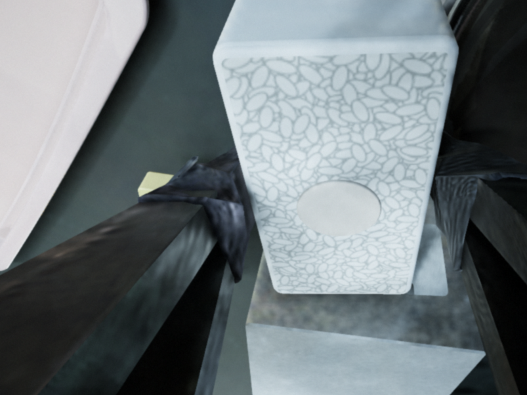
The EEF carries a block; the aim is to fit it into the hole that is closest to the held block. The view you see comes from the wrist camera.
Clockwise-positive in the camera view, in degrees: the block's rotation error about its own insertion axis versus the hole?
-3°
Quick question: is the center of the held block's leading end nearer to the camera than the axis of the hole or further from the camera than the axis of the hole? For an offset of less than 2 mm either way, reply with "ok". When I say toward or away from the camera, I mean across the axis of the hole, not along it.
nearer
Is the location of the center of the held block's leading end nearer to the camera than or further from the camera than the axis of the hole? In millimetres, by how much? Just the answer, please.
14.8 mm nearer
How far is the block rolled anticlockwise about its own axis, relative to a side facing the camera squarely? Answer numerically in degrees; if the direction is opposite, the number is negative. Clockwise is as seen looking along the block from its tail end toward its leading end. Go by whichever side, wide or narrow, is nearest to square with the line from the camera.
-2
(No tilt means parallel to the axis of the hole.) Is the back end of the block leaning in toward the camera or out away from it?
toward
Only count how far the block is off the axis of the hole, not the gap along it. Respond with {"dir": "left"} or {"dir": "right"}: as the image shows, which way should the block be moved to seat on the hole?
{"dir": "right"}
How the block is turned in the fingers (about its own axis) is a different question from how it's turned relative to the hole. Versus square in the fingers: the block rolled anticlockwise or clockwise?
clockwise
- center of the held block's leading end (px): [342, 259]
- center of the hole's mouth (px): [380, 251]
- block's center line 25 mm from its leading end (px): [340, 200]
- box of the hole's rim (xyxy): [312, 210, 449, 299]
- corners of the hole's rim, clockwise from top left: [321, 210], [439, 225], [449, 299], [312, 282]
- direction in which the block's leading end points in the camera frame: [0.05, 0.68, 0.73]
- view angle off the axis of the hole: 38 deg
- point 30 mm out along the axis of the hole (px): [401, 186]
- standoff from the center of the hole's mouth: 11.0 mm
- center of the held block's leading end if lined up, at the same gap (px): [387, 230]
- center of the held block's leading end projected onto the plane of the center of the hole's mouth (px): [338, 280]
